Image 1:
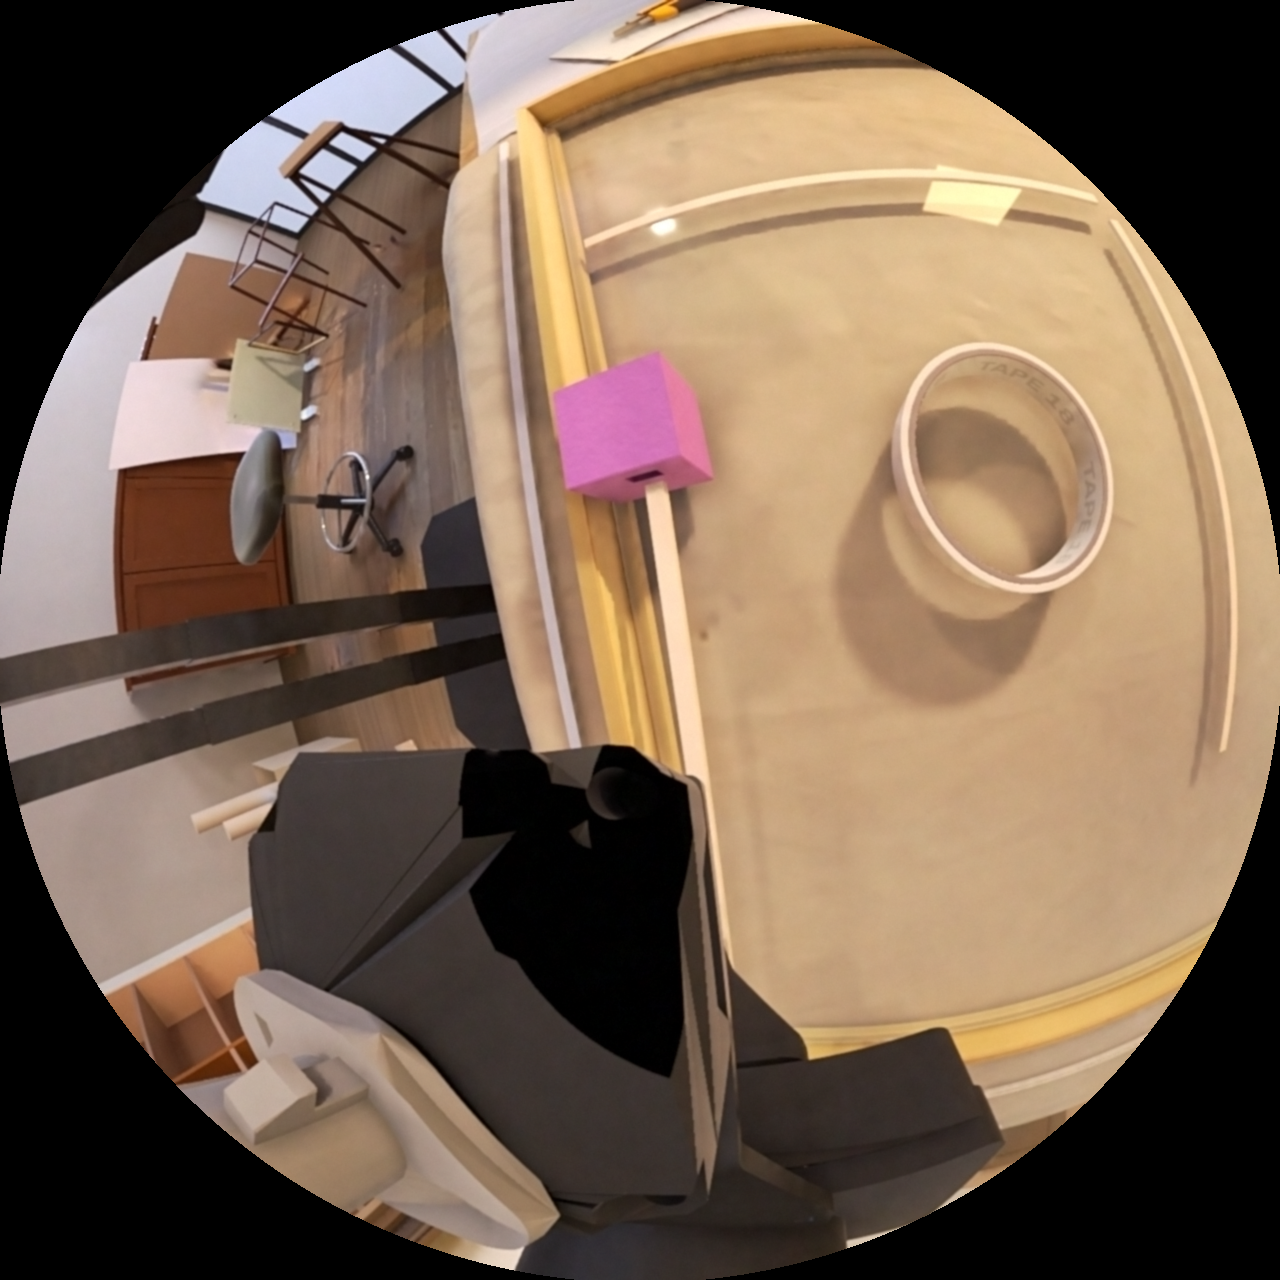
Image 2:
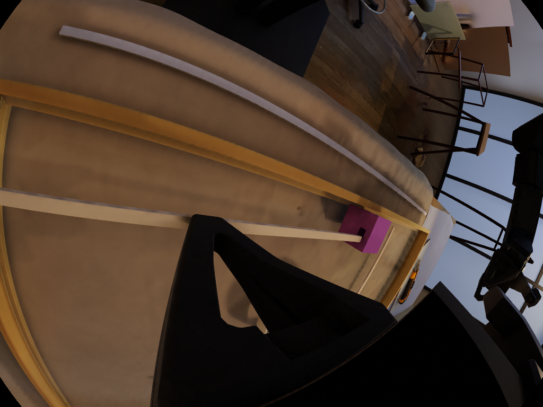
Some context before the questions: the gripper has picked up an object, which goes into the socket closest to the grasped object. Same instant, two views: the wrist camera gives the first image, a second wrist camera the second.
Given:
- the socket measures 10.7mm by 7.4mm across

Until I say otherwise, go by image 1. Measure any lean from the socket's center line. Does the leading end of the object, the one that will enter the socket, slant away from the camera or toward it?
away

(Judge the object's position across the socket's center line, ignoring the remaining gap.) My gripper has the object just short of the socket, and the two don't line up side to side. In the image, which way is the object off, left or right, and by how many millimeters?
Right, 2.8 mm

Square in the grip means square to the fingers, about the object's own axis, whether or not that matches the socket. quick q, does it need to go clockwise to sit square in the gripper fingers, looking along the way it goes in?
yes

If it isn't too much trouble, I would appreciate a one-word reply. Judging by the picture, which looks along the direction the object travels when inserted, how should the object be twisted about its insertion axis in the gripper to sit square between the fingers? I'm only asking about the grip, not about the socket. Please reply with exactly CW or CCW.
CW

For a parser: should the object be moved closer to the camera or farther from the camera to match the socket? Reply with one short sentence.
It should be moved farther from the camera.
